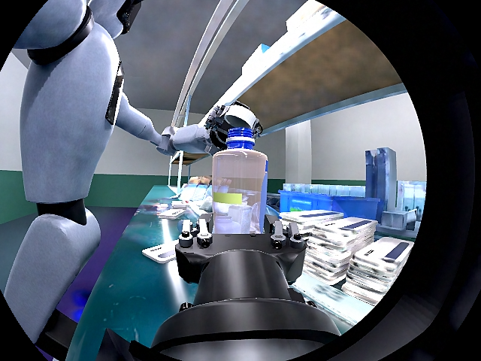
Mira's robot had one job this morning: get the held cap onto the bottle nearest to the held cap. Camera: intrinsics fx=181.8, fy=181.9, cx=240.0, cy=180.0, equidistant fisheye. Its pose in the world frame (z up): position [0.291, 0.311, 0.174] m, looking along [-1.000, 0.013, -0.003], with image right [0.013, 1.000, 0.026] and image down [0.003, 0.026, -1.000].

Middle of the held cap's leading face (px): (237, 123)
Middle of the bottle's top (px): (240, 130)
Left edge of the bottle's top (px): (228, 130)
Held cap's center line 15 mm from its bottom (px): (242, 113)
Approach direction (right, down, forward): [-0.03, 1.00, 0.00]
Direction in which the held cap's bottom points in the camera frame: [-0.42, 0.90, -0.09]
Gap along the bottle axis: 8.1 mm
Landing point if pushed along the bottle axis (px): (237, 129)
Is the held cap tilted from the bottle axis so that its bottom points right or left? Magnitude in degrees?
Left, 23 deg
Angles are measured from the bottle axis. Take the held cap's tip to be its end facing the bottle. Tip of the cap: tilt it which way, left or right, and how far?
23° to the right
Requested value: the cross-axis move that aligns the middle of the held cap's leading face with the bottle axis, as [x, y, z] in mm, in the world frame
[-4.3, 3.9, 0.0]
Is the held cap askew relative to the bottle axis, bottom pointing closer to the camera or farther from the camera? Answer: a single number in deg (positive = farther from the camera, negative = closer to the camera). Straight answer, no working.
-6
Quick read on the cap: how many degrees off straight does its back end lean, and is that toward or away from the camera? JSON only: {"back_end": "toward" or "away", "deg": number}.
{"back_end": "away", "deg": 6}
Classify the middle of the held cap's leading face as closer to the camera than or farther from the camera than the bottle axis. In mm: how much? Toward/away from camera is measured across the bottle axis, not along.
Unclear from this view: somewhere between 12.0 mm closer and 8.0 mm farther. I'd look again from closer, or from another side.
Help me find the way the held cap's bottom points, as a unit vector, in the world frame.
[0.09, -0.39, -0.91]
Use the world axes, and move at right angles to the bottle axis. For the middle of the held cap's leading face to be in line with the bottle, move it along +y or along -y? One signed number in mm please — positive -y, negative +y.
-3.9
